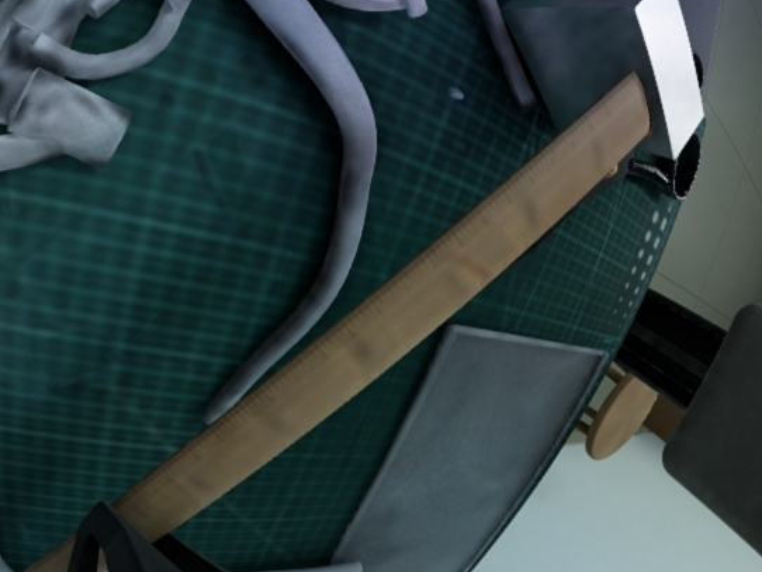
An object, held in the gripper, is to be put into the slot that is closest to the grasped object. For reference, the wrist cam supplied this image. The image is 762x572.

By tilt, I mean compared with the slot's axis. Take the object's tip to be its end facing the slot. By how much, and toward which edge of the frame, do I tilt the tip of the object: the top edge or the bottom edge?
5° toward the top edge
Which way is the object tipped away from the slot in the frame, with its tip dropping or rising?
dropping
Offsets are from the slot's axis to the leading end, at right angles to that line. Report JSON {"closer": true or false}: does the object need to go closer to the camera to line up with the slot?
{"closer": false}
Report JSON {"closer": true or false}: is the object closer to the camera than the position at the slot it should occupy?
{"closer": true}
